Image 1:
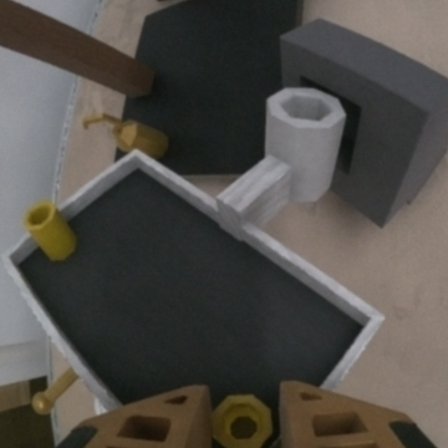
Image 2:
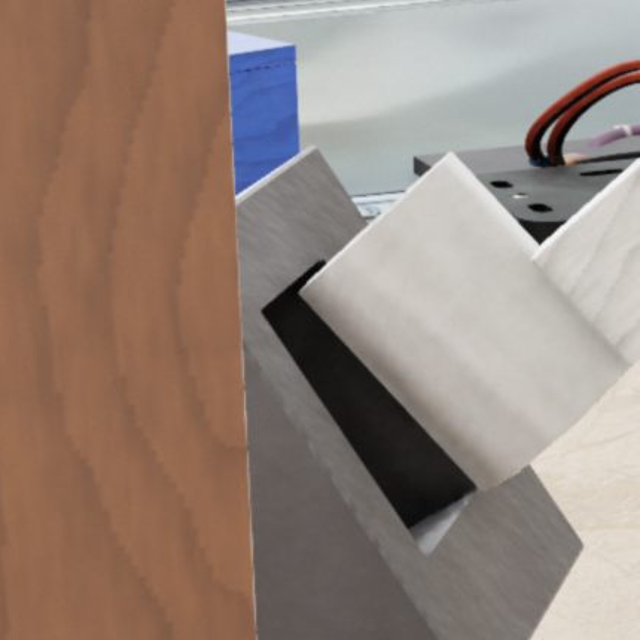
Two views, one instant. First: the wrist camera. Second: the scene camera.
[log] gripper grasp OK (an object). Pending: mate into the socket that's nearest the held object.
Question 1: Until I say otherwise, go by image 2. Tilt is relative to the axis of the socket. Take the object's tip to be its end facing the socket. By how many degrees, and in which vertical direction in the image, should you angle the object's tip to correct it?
10° up

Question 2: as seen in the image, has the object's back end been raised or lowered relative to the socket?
it's been raised.

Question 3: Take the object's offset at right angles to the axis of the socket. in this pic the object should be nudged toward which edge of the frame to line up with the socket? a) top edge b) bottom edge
b

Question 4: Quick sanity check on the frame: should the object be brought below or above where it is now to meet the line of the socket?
Below

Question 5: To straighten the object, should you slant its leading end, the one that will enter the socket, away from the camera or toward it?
away

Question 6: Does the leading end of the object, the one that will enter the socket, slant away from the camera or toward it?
toward

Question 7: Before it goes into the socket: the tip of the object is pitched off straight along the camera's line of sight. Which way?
Toward the lens
